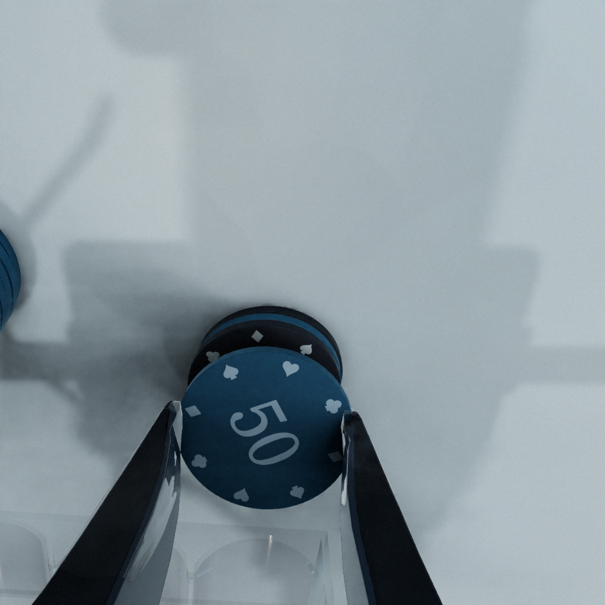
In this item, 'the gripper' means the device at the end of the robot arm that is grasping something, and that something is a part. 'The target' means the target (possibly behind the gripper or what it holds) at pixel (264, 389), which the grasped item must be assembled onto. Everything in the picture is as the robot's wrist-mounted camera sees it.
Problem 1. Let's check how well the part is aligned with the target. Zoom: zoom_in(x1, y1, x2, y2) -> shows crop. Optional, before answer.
zoom_in(60, 170, 400, 510)
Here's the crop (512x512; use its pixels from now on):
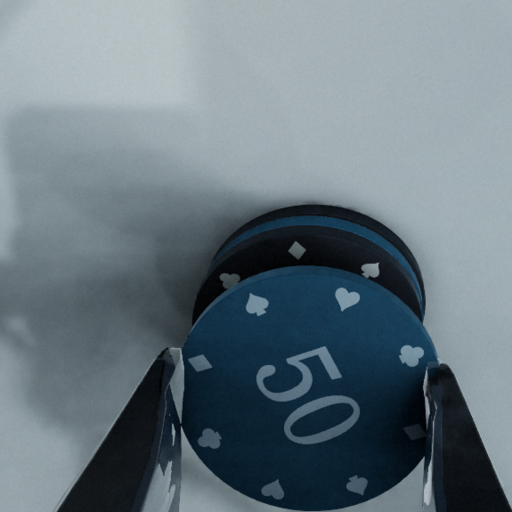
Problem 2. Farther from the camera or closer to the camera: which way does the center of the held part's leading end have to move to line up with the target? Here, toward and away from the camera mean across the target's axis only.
Farther
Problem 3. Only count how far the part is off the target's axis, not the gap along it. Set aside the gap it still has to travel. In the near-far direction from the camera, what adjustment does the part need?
Move it farther from the camera.
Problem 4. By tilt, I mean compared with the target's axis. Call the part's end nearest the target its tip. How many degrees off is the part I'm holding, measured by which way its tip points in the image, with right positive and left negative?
3.1°
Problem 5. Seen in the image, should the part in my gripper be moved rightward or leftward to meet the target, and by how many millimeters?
Leftward, 0.7 mm
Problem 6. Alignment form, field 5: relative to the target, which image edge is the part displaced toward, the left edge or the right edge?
Right edge
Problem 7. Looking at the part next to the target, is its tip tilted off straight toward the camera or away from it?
Its tip is tilted off away from the camera.
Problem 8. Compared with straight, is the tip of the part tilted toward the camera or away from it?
The tip is tilted 12.2° away from the camera.
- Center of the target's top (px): (307, 331)
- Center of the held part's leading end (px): (310, 387)
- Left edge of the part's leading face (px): (178, 379)
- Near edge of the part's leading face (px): (317, 265)
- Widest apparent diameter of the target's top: 231 px
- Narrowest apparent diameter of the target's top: 180 px
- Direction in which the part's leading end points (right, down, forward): [0.02, -0.31, 0.95]
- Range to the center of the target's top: 15.6 cm
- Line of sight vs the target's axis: 38.7°
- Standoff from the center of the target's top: 19.6 mm
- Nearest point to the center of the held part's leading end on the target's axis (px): (304, 414)
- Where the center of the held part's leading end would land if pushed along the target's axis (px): (313, 305)
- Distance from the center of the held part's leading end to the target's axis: 5.4 mm
